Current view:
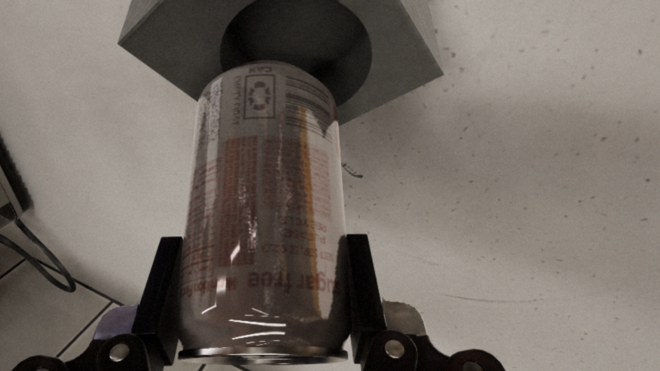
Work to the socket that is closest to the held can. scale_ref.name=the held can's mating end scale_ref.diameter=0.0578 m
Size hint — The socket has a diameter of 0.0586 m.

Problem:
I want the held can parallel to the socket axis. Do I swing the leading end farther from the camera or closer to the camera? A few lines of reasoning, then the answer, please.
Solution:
If it were straight, the held can would be seen about 46° from end-on
It's seen about 50° from end-on
Its rear end leans 50 - 46 = 4° farther from the camera, so its leading end points closer to the camera
So: farther
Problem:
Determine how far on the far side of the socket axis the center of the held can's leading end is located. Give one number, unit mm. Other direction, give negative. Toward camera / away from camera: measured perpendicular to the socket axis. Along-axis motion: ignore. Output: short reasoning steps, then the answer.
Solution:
Leading end at x=267, y=100, socket at x=295, y=64
Gap along the axis ≈ 2.6 mm
Pushed straight in, it lands at x=268, y=96
Its miss has a component of 32.9 px farther from the camera
Scale that way ≈ 1.89 px/mm
Offset = 32.9 / 1.89 = 17.4 mm
So: +17.4
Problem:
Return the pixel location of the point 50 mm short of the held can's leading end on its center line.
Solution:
x=266, y=207
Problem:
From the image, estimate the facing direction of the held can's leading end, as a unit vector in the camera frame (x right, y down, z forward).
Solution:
[-0.01, -0.92, 0.39]
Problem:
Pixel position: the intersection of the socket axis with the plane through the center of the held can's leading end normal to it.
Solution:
x=295, y=69
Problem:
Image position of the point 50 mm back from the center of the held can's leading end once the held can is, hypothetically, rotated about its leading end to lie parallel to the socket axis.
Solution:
x=261, y=202
